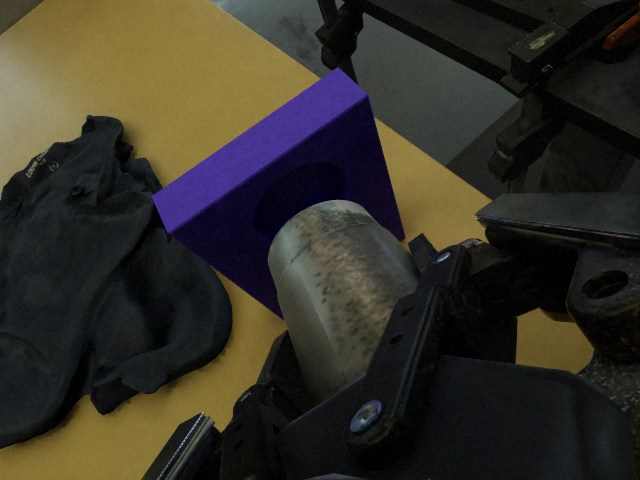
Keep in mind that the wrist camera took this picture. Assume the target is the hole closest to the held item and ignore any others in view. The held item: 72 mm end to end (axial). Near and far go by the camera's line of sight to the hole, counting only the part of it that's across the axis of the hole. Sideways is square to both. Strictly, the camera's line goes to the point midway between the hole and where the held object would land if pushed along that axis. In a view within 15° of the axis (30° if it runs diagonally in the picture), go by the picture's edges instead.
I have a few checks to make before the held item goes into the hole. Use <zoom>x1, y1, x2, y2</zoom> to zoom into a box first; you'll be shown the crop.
<zoom>160, 110, 470, 420</zoom>
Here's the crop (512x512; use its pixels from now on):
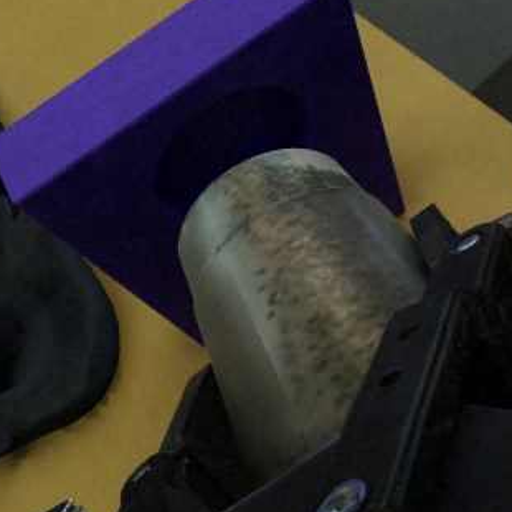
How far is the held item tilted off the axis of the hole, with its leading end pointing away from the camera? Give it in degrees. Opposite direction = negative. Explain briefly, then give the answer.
Leading end at (262, 217)
50 mm back along its center line: (361, 375)
If it were straight, that would be at (372, 373)
The difference has a component of 4.4 px closer to the camera
At about 1.34 px/mm, that's 4.4 / 1.34 = 3.3 mm
Its tail end leans asin(3.3 / 50) = 4° that way, so its leading end points farther from the camera
So: +4
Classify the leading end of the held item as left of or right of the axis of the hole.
left
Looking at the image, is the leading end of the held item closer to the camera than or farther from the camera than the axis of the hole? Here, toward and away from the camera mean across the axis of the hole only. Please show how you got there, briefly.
Leading end at (262, 217), hole at (238, 160)
Gap along the axis ≈ 23.8 mm
Pushed straight in, it lands at (220, 158)
Its miss has a component of 12.4 px closer to the camera
Scale that way ≈ 2.15 px/mm
Offset = 12.4 / 2.15 = 5.8 mm
So: closer
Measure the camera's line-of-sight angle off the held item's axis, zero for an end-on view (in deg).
54 degrees
